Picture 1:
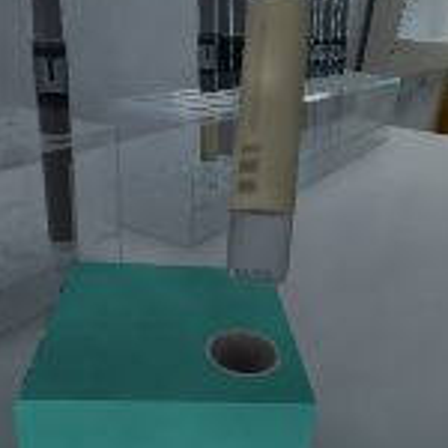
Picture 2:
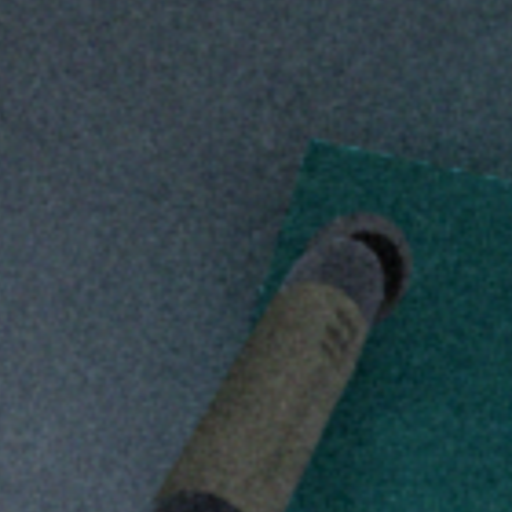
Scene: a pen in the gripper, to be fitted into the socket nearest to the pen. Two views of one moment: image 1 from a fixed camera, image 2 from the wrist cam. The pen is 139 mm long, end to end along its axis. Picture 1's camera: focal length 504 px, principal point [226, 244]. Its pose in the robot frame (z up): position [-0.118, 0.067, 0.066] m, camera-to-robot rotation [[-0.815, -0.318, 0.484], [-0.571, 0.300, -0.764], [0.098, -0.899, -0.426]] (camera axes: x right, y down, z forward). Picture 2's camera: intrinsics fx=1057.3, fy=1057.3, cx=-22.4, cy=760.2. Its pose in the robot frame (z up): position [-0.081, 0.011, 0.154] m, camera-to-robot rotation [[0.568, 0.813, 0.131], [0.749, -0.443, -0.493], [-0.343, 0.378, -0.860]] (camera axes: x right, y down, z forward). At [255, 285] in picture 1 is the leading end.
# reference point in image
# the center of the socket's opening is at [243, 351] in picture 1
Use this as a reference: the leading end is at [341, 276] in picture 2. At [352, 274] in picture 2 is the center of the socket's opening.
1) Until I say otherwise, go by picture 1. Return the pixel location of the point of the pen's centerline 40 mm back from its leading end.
[277, 30]
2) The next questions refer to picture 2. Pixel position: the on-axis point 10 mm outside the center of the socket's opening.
[349, 272]
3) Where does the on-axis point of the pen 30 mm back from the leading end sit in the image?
[251, 445]
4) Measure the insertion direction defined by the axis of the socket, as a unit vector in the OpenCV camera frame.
[0.34, -0.38, 0.86]
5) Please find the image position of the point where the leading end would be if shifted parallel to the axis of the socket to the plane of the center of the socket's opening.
[346, 278]
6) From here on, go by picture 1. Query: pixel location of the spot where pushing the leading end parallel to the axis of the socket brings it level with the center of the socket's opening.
[246, 349]
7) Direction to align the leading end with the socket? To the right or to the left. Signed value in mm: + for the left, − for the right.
0.4
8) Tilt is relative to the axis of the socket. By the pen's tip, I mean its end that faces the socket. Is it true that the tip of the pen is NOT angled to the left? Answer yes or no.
yes
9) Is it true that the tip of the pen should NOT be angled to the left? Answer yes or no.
no
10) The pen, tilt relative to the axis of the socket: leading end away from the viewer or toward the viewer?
toward
